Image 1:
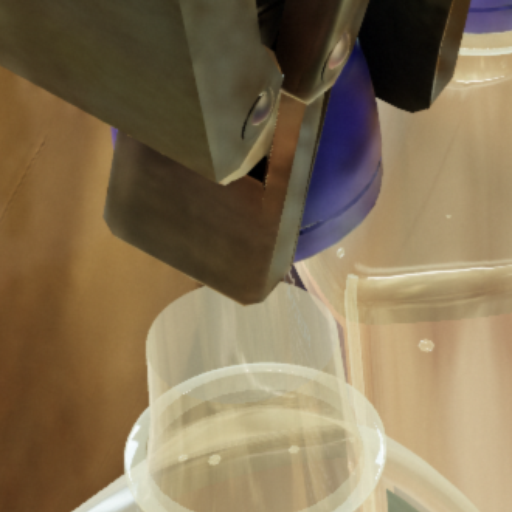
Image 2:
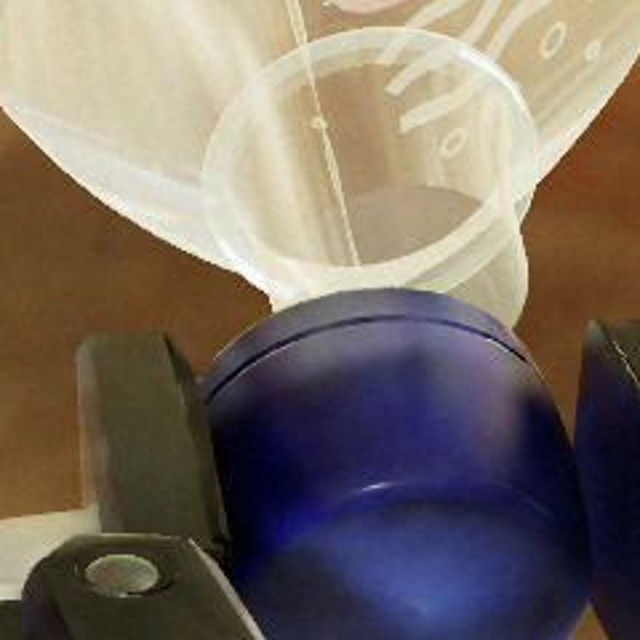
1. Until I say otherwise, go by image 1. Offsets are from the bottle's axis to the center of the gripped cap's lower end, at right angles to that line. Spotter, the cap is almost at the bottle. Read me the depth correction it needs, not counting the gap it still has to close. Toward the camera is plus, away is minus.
+5 mm
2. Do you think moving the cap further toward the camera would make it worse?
No
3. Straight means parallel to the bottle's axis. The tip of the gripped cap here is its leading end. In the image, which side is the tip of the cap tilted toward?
Right
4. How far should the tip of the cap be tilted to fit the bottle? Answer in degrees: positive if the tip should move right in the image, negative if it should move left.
-3°
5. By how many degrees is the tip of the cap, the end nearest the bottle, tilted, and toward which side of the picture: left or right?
3° to the right
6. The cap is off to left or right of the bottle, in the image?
Right
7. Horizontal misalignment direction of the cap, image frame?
right
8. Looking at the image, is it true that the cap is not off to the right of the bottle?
No
